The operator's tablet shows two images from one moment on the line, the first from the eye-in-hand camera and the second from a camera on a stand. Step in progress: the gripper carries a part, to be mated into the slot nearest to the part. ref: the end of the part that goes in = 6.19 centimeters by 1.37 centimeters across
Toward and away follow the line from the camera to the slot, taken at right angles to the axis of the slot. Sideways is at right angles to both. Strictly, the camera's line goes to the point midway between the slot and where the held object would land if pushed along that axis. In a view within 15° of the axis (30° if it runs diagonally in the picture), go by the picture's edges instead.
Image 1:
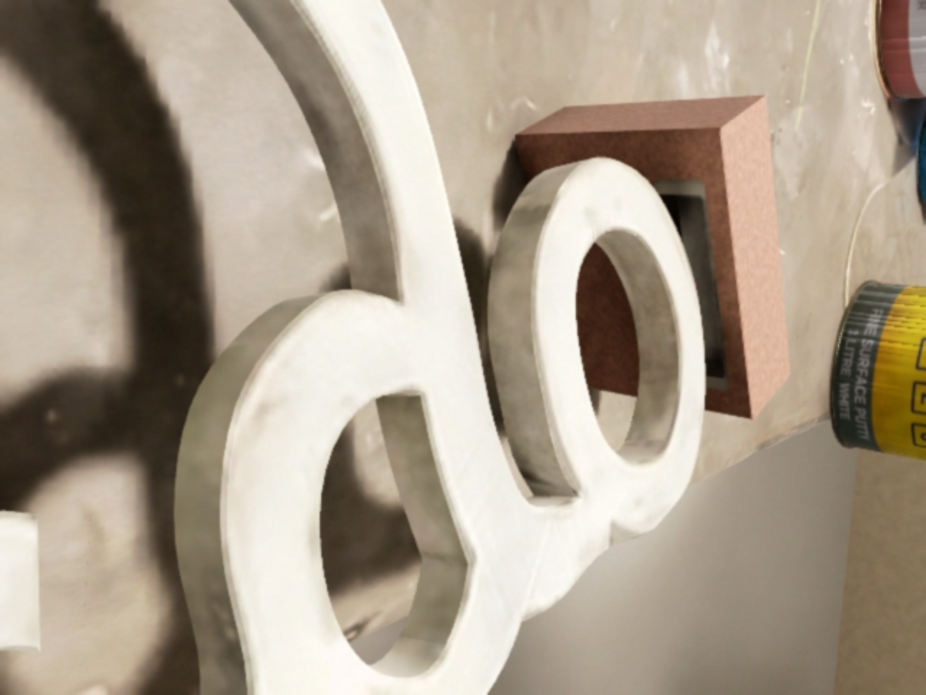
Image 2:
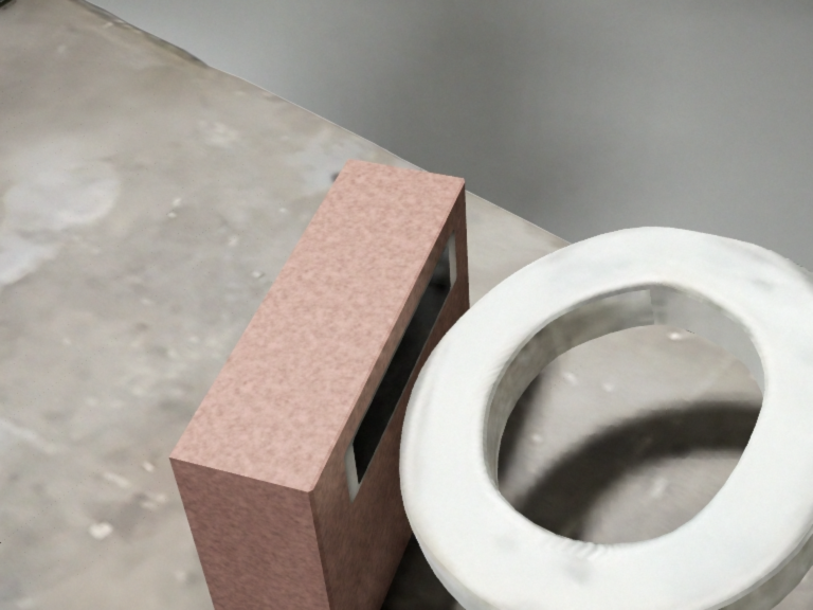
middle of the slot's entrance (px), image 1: x=692, y=289
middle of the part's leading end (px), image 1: x=673, y=280
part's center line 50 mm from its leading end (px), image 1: x=599, y=345
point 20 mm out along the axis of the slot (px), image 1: x=661, y=319
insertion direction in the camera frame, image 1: [0.63, -0.48, 0.61]
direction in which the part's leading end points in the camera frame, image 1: [0.56, -0.40, 0.72]
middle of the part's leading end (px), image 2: x=425, y=390
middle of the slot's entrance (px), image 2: x=405, y=357
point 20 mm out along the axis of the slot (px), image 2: x=492, y=376
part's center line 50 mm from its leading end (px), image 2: x=646, y=441
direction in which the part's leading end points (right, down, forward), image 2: [-0.89, -0.18, 0.42]
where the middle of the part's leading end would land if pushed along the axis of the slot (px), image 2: x=397, y=384
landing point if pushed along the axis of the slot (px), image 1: x=683, y=271

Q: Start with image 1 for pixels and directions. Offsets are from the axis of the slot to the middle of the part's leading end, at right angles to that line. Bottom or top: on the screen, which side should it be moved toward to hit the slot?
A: bottom

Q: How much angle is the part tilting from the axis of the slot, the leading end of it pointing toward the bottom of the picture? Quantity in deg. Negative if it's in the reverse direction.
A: 0.2

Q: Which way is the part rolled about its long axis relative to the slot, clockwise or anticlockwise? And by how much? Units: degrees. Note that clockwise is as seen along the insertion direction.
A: anticlockwise, 9.6°

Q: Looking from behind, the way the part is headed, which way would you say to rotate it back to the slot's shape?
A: Clockwise.

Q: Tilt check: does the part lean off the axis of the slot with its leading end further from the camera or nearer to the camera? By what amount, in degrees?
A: further, 8.6°

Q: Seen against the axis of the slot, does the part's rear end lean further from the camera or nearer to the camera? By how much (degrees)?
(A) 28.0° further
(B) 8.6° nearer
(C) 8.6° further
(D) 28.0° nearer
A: B
